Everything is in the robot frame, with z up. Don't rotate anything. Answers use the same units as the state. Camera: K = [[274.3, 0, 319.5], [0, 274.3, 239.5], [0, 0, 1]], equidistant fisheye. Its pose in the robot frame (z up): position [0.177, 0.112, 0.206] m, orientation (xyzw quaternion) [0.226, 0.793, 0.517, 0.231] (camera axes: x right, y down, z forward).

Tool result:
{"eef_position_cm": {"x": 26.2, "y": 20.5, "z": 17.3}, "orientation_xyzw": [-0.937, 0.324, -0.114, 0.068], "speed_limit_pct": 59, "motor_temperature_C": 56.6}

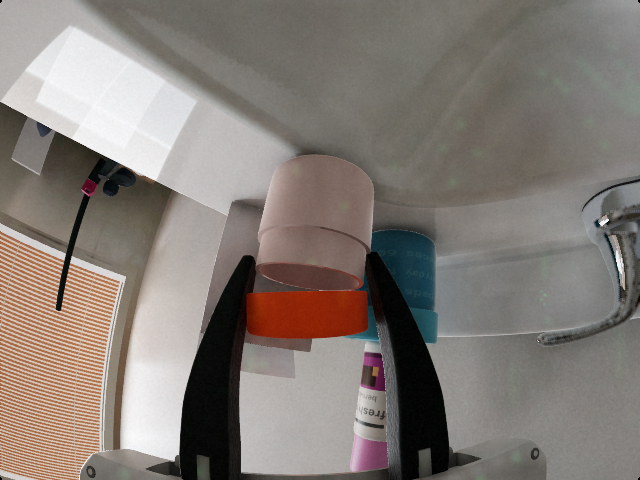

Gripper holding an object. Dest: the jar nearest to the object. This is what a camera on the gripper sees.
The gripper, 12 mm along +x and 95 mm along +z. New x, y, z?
{"x": 27.4, "y": 20.5, "z": 26.8}
